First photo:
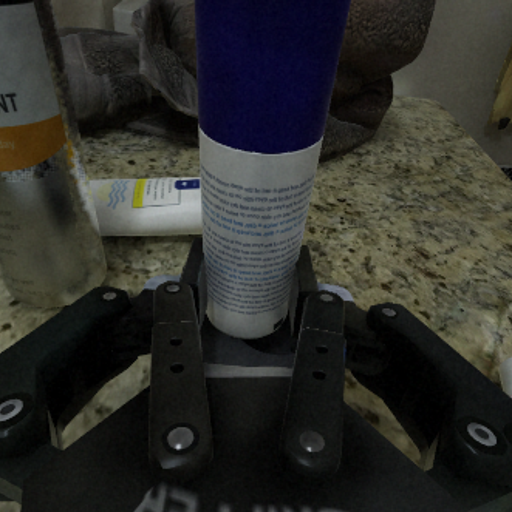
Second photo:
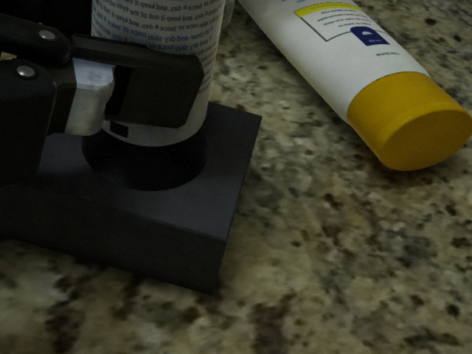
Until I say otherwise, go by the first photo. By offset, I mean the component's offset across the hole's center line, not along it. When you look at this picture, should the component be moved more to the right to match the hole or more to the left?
right

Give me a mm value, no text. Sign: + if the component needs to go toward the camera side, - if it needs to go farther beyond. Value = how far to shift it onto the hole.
1.2

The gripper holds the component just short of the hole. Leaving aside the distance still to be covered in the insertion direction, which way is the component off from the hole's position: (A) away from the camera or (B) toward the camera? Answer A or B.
A

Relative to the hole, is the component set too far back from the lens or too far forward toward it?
Too far back from the lens, 1.2 mm.

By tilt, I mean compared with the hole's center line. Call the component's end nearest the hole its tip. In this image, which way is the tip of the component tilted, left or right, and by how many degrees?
Right, 3 degrees

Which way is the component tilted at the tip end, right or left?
Right
